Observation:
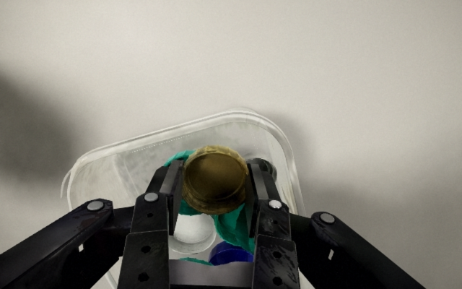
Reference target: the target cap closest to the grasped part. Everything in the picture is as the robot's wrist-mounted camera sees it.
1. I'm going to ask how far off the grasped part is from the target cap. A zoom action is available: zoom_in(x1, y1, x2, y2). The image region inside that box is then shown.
zoom_in(90, 60, 290, 260)
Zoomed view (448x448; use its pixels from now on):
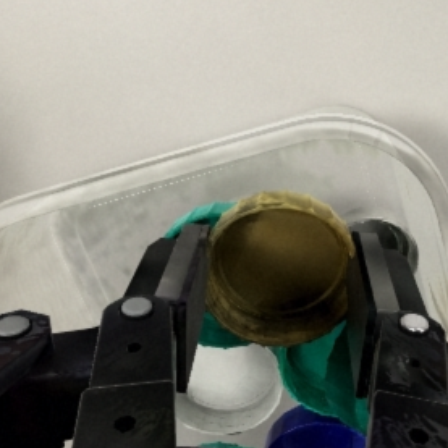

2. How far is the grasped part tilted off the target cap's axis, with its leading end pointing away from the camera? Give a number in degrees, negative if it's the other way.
-3

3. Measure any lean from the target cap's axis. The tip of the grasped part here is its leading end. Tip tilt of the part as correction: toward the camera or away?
As correction, the tip should be tilted 3° away from the camera.

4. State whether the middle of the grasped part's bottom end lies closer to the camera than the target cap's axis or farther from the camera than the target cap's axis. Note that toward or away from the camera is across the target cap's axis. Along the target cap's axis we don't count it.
Closer

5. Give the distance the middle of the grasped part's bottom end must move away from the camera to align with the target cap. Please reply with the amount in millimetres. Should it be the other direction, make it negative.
+10.9

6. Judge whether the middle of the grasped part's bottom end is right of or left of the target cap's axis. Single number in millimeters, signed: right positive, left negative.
+14.2
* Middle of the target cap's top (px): [222, 283]
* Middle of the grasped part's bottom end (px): [281, 257]
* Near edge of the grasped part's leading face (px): [293, 188]
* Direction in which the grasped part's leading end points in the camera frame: [-0.04, -0.36, 0.93]
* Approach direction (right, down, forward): [-0.04, -0.31, 0.95]
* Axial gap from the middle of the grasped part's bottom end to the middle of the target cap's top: 1.8 mm
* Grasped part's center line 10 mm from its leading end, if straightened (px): [280, 275]
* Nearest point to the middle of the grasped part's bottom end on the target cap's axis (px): [221, 286]
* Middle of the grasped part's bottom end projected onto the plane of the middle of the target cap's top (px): [281, 255]
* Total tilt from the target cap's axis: 3°
